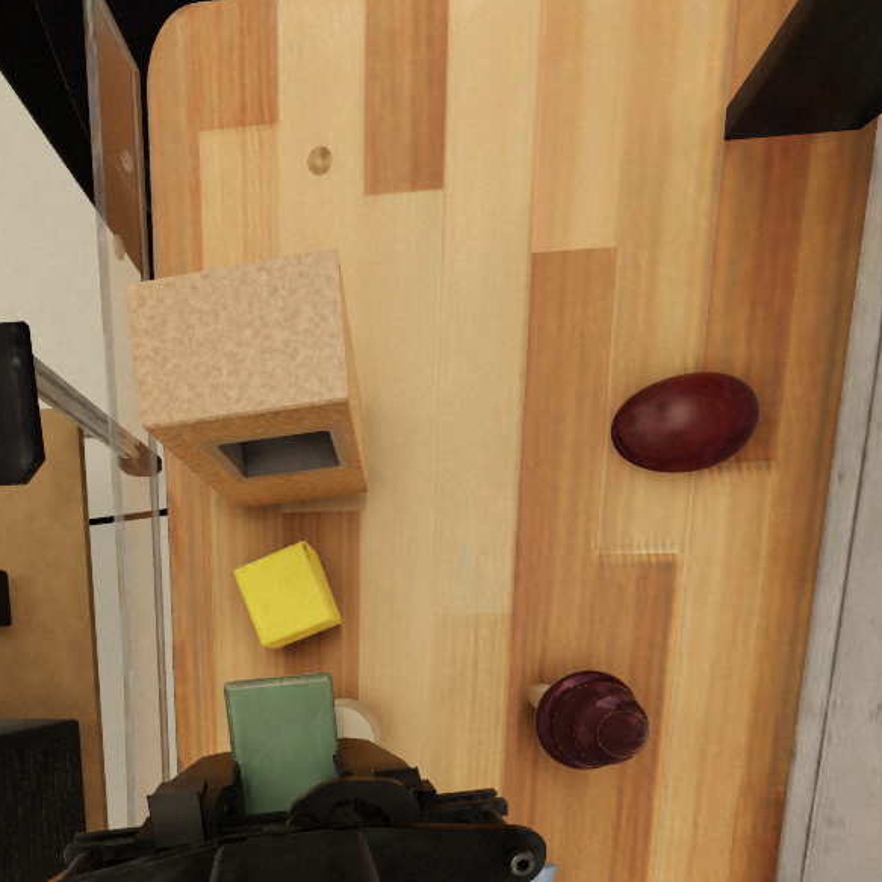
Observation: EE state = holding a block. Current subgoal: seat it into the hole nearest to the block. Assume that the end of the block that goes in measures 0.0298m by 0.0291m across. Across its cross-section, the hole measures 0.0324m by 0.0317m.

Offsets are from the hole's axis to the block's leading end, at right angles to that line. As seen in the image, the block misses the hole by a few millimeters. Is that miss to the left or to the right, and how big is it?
To the left, 7 mm
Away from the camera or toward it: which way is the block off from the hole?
toward
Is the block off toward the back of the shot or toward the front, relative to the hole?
Toward the front
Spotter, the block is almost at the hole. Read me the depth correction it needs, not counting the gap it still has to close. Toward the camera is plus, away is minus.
-17 mm
